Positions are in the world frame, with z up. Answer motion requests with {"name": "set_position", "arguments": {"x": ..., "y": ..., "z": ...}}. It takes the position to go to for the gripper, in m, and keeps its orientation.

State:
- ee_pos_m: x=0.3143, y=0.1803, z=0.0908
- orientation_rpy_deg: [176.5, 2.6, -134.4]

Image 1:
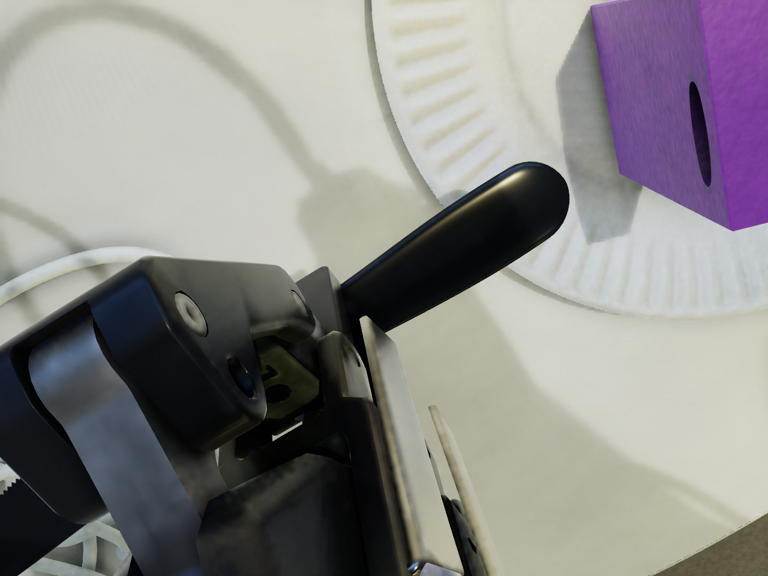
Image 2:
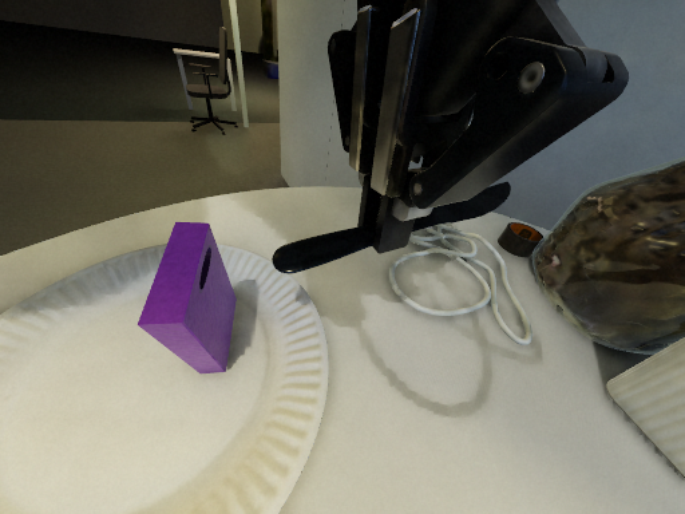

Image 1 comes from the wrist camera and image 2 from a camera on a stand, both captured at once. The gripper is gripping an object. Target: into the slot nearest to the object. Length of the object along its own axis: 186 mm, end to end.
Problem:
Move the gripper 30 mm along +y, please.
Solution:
{"name": "set_position", "arguments": {"x": 0.3143, "y": 0.2103, "z": 0.0908}}
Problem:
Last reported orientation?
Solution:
[176.5, 2.6, -134.4]
